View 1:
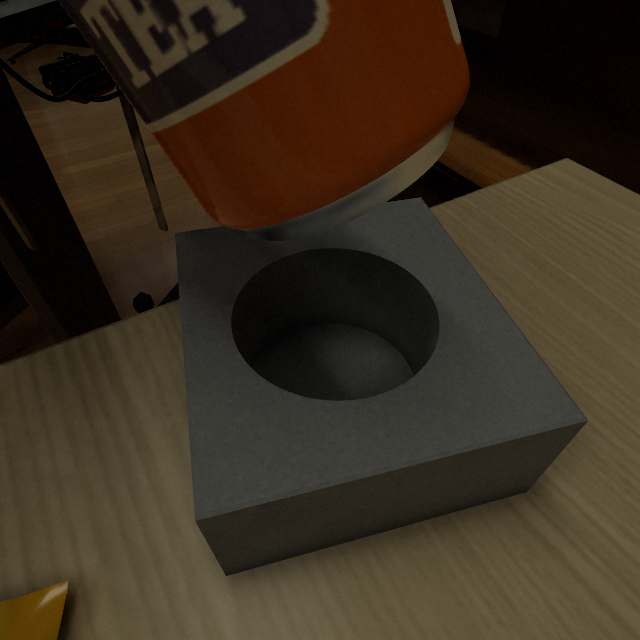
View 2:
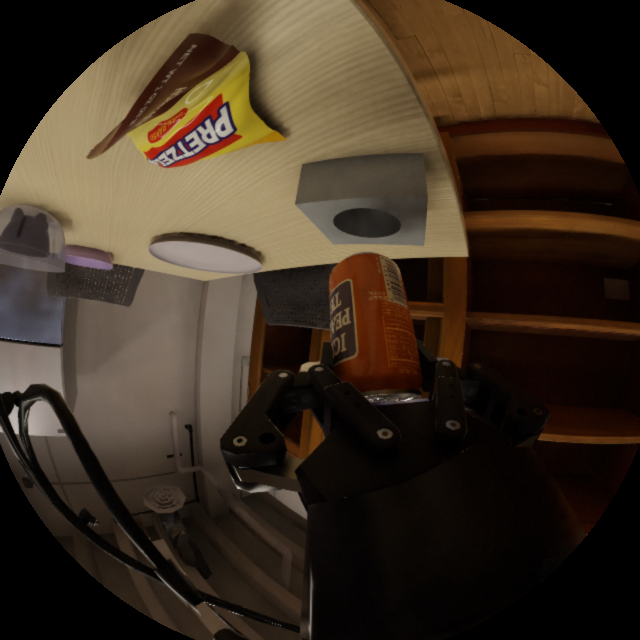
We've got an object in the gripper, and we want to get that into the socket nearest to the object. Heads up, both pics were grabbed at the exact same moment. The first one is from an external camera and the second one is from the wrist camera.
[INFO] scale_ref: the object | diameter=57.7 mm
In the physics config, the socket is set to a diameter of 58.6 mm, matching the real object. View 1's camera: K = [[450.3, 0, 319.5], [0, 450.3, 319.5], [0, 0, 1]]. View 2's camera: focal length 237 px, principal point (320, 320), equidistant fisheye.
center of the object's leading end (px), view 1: (345, 176)
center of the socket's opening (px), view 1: (335, 312)
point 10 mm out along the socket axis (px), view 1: (336, 286)
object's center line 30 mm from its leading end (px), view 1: (274, 28)
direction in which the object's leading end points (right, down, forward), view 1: [0.45, 0.71, 0.54]
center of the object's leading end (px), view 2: (363, 271)
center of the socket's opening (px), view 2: (367, 224)
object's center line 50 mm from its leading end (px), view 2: (371, 325)
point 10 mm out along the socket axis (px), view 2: (366, 235)
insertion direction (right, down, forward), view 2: [0.11, -0.99, 0.03]
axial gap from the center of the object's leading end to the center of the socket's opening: 42.5 mm
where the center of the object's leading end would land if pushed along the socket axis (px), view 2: (366, 225)
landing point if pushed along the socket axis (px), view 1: (338, 312)

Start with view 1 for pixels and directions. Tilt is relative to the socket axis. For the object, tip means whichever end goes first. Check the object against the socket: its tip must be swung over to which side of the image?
Left

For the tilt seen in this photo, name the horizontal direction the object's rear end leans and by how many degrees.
Left, 28°

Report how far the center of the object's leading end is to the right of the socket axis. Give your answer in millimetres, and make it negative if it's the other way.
+0.9

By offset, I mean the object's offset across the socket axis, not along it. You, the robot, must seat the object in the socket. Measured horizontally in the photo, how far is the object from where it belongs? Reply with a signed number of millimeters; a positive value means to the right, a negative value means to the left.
+0.9 mm

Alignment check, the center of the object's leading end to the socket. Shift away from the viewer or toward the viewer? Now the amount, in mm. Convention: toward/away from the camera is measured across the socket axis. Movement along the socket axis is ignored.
0.0 mm

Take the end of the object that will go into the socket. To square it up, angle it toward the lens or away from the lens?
Away from the lens

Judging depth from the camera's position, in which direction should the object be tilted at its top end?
Toward the camera's position
